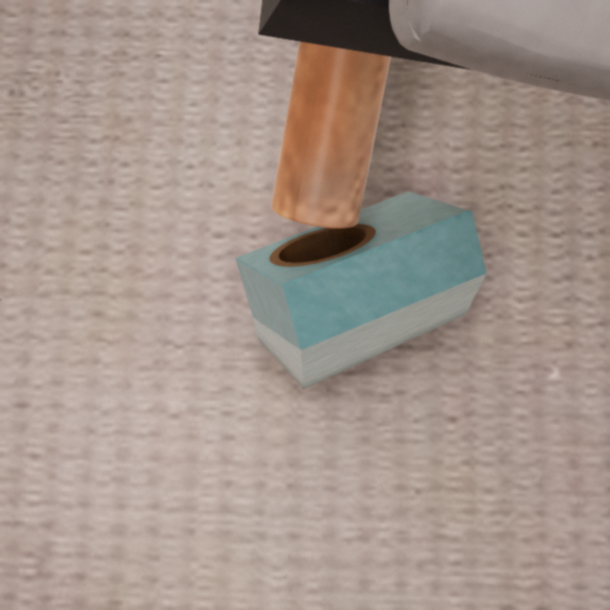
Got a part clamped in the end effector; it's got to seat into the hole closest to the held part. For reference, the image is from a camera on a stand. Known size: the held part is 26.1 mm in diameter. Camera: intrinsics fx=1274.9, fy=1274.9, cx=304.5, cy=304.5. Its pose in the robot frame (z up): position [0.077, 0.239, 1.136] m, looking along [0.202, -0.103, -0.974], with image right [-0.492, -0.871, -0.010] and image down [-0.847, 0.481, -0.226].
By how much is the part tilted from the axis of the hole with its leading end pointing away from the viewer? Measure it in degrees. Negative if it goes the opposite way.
-1
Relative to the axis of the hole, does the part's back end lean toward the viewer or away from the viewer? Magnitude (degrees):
1° away
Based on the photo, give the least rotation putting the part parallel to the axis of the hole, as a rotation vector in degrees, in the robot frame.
[-13, 4, 21]
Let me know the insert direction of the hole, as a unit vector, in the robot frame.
[-0.83, 0.18, -0.53]
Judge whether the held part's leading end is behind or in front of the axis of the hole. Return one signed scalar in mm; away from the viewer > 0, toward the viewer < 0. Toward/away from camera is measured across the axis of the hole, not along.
+0.4
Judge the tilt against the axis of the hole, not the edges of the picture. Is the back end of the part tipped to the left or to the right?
right
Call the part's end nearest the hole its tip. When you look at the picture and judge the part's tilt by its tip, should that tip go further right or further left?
The tip should go further right.
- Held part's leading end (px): (314, 215)
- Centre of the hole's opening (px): (322, 244)
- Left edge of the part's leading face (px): (270, 209)
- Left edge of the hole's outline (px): (278, 256)
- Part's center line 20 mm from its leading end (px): (326, 149)
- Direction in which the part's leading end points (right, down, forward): [-0.17, 0.94, 0.30]
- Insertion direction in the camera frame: [0.26, 0.91, 0.33]
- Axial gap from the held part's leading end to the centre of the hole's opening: 9.1 mm
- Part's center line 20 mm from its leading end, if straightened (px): (296, 151)
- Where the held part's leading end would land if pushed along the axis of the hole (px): (322, 244)
